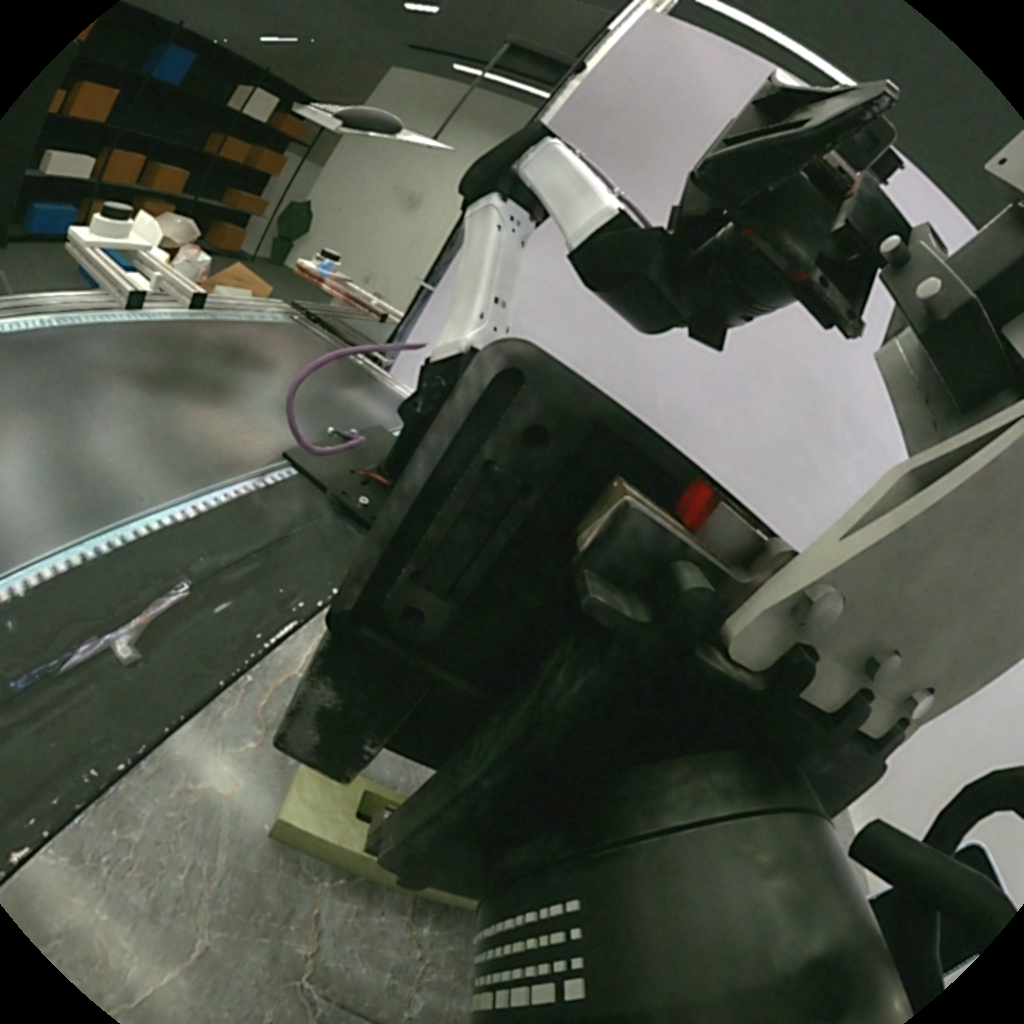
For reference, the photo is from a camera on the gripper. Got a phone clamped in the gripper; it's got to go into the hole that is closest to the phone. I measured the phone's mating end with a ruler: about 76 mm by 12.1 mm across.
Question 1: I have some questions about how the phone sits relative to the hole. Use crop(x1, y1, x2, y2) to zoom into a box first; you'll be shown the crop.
crop(210, 590, 580, 960)
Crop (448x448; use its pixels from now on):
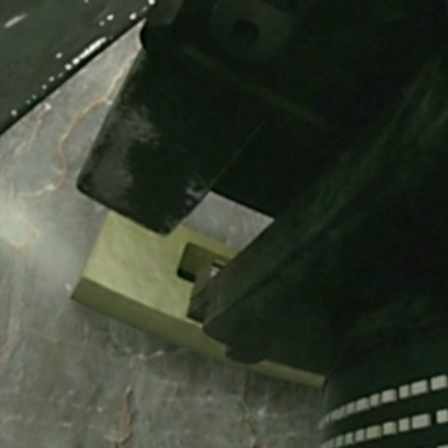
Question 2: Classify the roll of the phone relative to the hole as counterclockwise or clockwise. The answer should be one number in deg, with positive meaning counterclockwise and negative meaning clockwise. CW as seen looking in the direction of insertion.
0
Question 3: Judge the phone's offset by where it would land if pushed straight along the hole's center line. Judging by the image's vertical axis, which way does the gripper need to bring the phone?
Down
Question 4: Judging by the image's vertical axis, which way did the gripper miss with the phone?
Up
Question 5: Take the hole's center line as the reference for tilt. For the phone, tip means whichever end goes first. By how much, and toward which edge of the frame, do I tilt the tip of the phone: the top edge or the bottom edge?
5° toward the top edge
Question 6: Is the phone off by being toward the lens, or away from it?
Away from the lens, 10.4 mm.
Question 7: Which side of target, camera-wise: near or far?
Far.
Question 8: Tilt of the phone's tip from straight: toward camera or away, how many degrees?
Toward, 8°
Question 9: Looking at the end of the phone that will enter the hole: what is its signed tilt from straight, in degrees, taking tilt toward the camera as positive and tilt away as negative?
8°
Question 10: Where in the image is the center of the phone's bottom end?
(274, 209)
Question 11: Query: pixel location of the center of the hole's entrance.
(280, 296)
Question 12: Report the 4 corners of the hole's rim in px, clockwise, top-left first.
(186, 239), (372, 305), (369, 339), (174, 276)
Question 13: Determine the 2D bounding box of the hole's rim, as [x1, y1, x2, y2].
[174, 239, 372, 339]
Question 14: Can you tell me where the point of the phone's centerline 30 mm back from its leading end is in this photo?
(315, 163)
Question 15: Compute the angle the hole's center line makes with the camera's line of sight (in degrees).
30°
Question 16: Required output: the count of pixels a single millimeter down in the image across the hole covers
2.6
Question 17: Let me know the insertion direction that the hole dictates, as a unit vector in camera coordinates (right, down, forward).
[-0.53, 0.75, 0.39]
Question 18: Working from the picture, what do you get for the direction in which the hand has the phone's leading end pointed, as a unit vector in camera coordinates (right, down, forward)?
[-0.54, 0.81, 0.24]
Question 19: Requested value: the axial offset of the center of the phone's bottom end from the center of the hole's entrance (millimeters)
21.0 mm
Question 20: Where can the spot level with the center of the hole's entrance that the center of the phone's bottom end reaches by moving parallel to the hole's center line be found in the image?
(252, 228)
